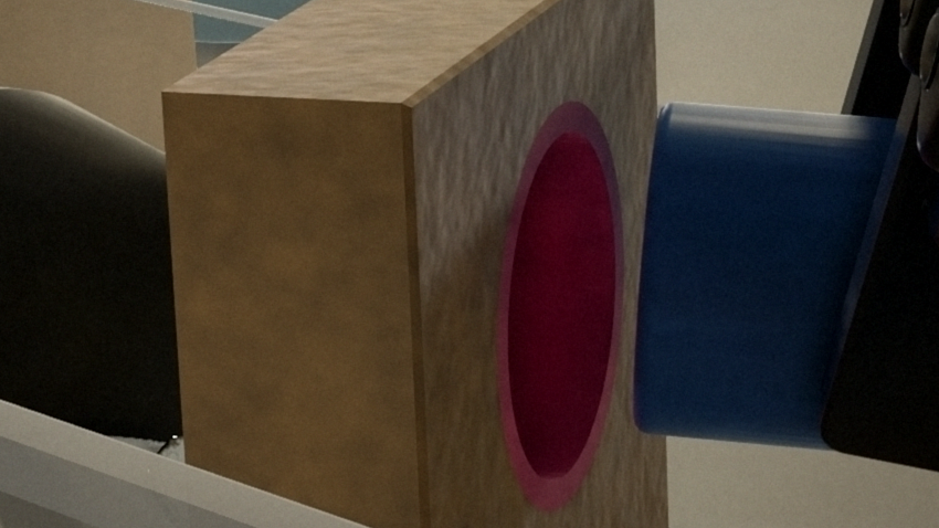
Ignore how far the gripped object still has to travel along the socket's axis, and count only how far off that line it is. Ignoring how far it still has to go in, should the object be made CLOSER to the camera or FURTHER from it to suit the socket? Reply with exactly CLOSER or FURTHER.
CLOSER

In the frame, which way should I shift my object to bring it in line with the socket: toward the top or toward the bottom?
bottom

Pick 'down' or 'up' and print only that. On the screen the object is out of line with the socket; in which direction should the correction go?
down

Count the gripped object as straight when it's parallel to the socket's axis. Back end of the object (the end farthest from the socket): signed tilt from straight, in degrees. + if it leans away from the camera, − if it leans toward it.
14°

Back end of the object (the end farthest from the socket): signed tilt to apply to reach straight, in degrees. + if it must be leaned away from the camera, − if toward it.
-14°

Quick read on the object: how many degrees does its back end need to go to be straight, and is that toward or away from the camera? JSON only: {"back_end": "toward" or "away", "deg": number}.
{"back_end": "toward", "deg": 14}
